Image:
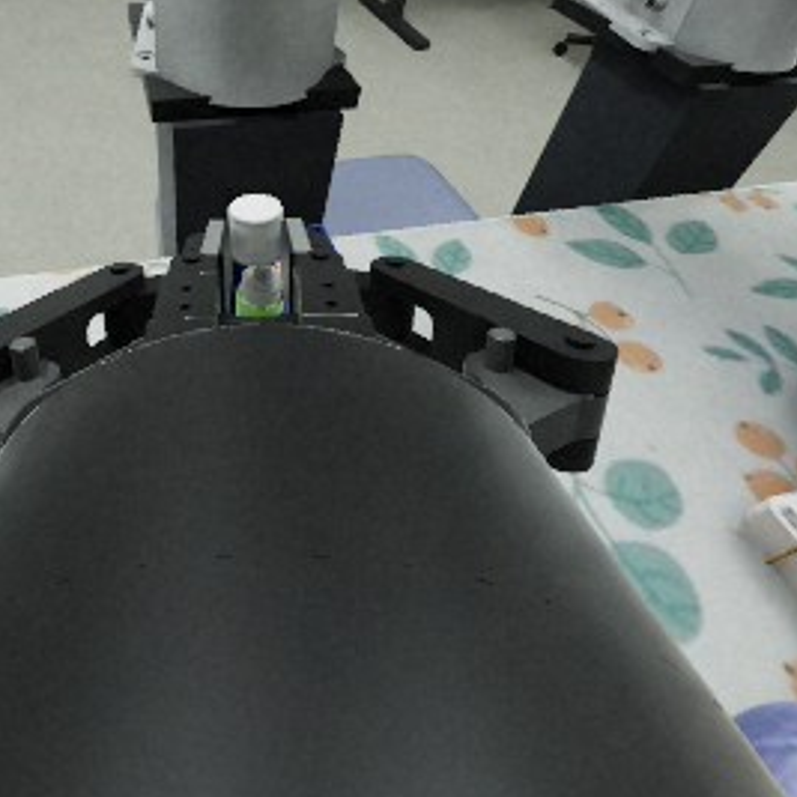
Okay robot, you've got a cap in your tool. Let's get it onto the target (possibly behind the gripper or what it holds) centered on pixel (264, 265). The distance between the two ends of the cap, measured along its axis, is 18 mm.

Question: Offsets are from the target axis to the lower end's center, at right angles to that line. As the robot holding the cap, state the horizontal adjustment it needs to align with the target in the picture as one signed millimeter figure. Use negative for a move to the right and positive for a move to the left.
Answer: -3 mm

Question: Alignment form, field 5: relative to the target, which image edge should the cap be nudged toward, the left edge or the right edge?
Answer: Right edge
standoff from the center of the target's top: 8 mm
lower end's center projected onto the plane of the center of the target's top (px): [254, 268]

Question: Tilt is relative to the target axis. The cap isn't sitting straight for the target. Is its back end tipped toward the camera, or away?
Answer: Away

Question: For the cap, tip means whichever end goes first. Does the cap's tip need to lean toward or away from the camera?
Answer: It needs to lean away from the camera.
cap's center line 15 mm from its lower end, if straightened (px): [259, 218]

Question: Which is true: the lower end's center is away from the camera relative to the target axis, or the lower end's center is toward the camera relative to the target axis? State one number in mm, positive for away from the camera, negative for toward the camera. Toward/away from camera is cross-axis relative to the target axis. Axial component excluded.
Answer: -2

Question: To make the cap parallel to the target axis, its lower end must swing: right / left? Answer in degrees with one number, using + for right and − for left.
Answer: -6

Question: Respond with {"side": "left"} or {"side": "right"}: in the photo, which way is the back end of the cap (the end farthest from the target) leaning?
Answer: {"side": "left"}
